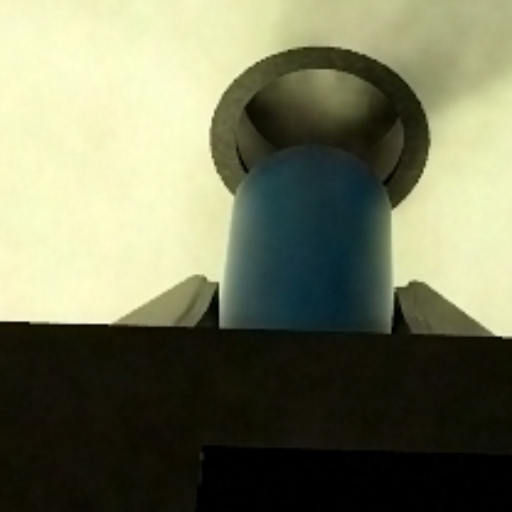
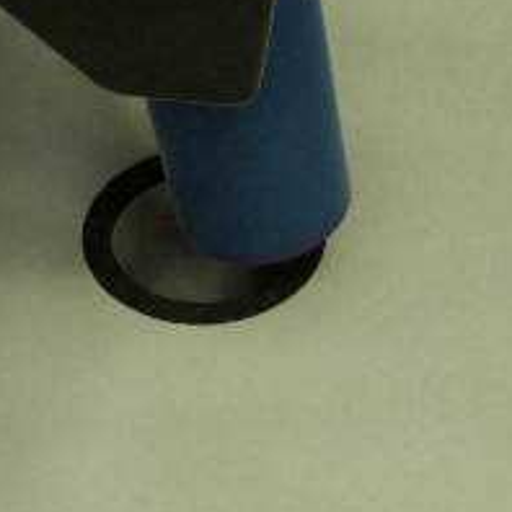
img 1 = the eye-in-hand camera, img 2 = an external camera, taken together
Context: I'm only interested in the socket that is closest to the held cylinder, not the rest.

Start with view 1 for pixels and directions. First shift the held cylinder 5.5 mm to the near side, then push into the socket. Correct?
No. Tilt the held cylinder's rear end 8° to the far side, pivoting on its leading end. Then make that move, and guide it straight in.
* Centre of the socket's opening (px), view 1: (319, 141)
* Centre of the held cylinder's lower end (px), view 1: (311, 215)
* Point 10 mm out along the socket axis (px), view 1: (315, 208)
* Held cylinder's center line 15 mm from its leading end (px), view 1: (306, 308)
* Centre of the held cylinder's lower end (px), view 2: (264, 203)
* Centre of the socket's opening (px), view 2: (204, 232)
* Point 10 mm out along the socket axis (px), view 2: (199, 154)
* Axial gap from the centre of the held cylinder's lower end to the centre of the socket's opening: 4.2 mm
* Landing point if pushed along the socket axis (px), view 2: (265, 235)
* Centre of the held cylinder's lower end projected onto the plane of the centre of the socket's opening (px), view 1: (313, 186)

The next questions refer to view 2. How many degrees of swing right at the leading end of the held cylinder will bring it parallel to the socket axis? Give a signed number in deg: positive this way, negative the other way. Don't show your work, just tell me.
-8

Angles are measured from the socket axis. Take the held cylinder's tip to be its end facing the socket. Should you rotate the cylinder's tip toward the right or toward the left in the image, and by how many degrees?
Toward the left, 8°
